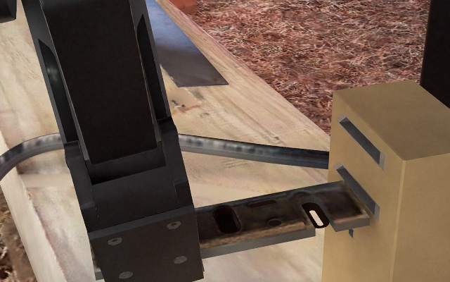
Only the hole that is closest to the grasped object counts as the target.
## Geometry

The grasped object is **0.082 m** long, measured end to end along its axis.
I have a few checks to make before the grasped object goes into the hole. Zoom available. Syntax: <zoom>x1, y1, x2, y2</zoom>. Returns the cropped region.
<zoom>140, 12, 410, 282</zoom>
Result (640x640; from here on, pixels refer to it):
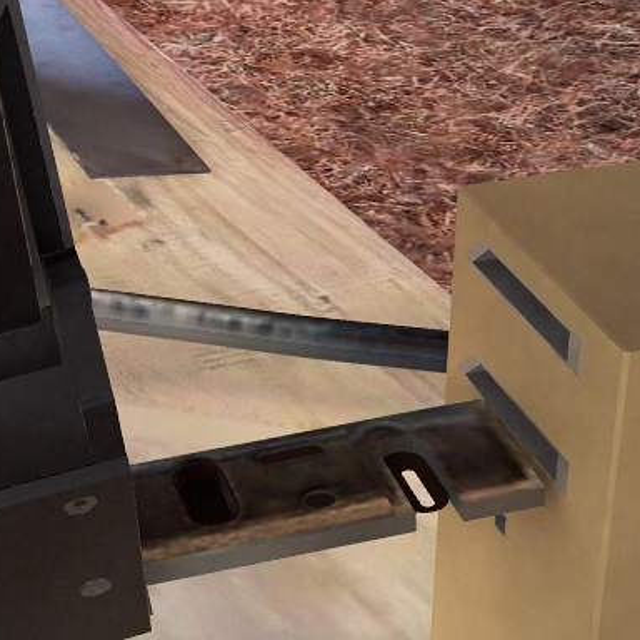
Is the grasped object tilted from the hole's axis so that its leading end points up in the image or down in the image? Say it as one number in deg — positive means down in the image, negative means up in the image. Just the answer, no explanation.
-1
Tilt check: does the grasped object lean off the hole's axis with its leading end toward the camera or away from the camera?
Toward
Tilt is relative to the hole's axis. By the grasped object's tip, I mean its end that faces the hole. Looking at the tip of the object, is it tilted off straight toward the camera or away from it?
Toward
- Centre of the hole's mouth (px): [509, 412]
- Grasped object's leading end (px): [505, 441]
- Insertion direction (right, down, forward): [0.96, -0.15, 0.25]
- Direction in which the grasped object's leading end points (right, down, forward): [0.97, -0.17, 0.18]
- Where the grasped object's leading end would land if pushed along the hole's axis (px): [514, 439]
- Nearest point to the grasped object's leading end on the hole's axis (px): [500, 413]
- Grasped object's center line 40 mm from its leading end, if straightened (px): [214, 493]
